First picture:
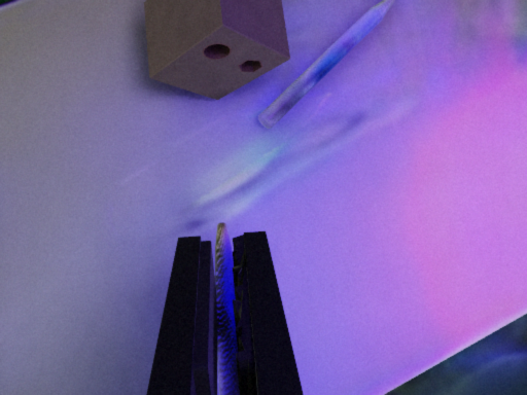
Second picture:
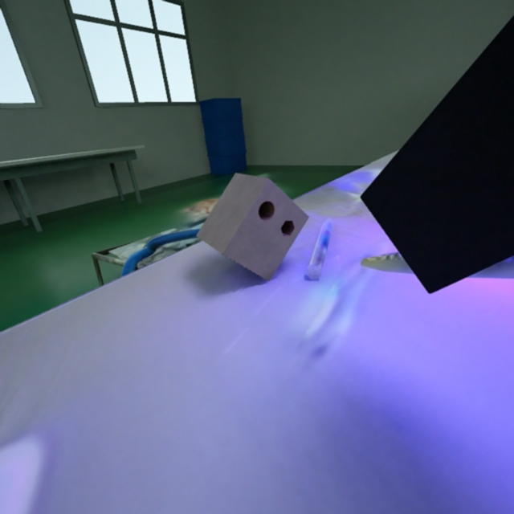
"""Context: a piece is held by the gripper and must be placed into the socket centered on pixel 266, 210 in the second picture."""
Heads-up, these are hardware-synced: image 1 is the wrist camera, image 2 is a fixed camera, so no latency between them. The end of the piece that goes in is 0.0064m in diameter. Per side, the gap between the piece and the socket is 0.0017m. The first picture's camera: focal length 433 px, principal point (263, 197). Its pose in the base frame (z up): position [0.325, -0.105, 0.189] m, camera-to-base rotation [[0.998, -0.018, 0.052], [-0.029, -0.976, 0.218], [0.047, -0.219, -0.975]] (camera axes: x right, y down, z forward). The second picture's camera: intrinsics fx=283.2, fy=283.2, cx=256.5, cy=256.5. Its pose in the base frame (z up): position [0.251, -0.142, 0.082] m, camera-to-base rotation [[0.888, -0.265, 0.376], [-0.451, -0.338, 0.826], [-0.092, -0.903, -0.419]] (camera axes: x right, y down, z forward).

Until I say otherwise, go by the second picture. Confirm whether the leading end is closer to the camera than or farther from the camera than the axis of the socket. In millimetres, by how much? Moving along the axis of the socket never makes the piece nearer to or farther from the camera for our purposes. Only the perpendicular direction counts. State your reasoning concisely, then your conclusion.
The second picture: leading end at (363, 263), socket at (266, 210)
The first picture: leading end at (221, 223), socket at (216, 51)
Let g be the gap along the axis, d the offset away from the second picture's camera, and s the offset downward in the second picture
s ≈ 6.7 mm
In the second picture it looks 36.2 mm out along the axis: 0.59 g + 0.81 d - 0.03 s = 36.2
In the first picture it looks 57.6 mm out along the axis: 0.85 g + 0.26 d + 0.45 s = 57.6
Solving: g = 64.9 mm, d = -2.4 mm
So: Closer, 2.4 mm
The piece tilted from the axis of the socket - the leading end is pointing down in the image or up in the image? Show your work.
Leading end at (363, 263)
30 mm back along its center line: (460, 261)
If it were straight, that would be at (461, 302)
The difference has a component of 38.3 px up in the image
At about 4.13 px/mm, that's 38.3 / 4.13 = 9.3 mm
Its back end leans asin(9.3 / 30) = 18° that way, so its leading end points down in the image
So: Down
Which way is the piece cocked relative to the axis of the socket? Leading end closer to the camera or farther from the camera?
Farther
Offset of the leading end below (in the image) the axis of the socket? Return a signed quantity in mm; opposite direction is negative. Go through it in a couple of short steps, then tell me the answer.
Leading end at (363, 263), socket at (266, 210)
Gap along the axis ≈ 64.5 mm
Pushed straight in, it lands at (259, 222)
Its miss has a component of 13.2 px down in the image
Scale that way ≈ 1.96 px/mm
Offset = 13.2 / 1.96 = 6.7 mm
So: 6.7
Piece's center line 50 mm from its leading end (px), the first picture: (231, 371)
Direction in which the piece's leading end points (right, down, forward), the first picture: [-0.11, -0.82, 0.56]
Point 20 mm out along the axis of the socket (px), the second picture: (291, 218)
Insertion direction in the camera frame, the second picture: [-0.53, -0.31, 0.79]
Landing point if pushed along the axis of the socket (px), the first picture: (204, 59)
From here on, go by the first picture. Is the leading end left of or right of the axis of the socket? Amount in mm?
Left, 5.0 mm
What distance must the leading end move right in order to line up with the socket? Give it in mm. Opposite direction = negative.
5.0
